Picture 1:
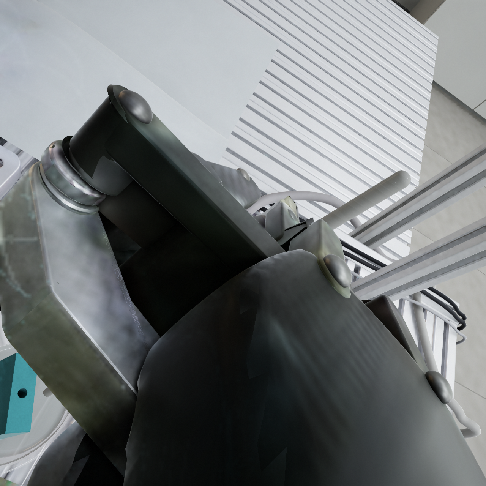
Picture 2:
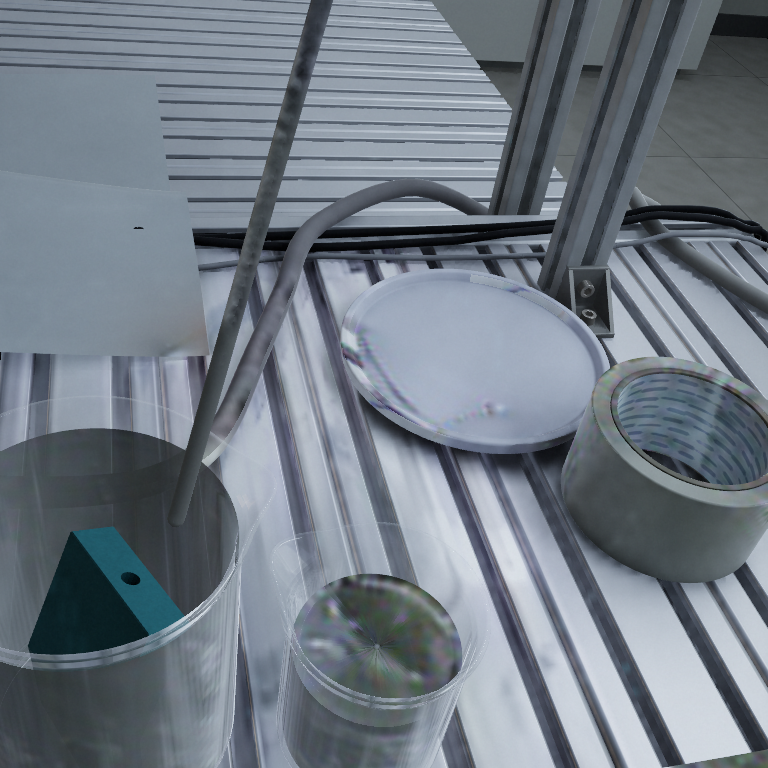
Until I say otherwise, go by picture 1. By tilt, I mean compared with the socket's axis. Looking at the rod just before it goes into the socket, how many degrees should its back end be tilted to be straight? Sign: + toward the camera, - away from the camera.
-2°
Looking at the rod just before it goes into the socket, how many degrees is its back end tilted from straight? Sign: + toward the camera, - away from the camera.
+2°
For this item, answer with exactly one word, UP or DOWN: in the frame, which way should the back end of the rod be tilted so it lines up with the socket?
DOWN
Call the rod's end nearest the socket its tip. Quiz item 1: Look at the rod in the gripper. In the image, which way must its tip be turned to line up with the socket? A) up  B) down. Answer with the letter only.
A
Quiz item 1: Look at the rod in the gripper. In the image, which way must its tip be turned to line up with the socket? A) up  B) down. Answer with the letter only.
A
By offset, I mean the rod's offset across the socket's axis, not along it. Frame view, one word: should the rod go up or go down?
up
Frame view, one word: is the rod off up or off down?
down
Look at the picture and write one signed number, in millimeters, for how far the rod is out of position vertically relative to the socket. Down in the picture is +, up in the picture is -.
+5.1 mm
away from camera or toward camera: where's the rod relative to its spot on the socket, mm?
away from camera, 3.4 mm
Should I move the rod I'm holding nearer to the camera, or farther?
I should move it nearer.
